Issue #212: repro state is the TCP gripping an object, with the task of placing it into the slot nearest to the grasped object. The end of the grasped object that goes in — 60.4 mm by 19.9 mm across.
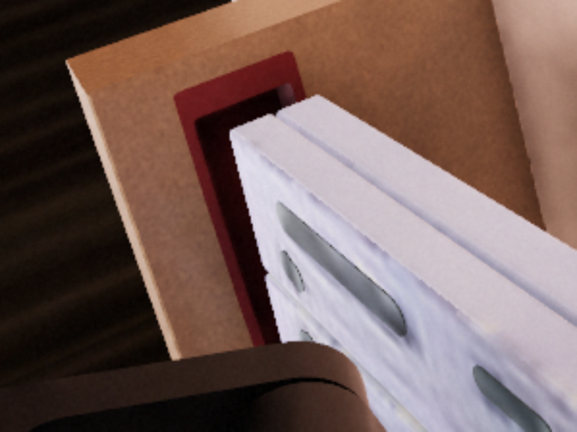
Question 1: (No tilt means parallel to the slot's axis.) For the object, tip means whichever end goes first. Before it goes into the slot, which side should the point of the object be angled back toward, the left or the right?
It should be angled back toward the right.

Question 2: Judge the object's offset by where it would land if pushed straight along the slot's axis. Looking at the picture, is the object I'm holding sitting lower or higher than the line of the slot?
higher

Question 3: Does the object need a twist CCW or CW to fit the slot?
It needs a 2° twist CCW.

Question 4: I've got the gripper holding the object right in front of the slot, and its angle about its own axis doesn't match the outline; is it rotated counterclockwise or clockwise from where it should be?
It's rotated 2° clockwise from where it should be.

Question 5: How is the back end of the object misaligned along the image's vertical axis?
Tilted down
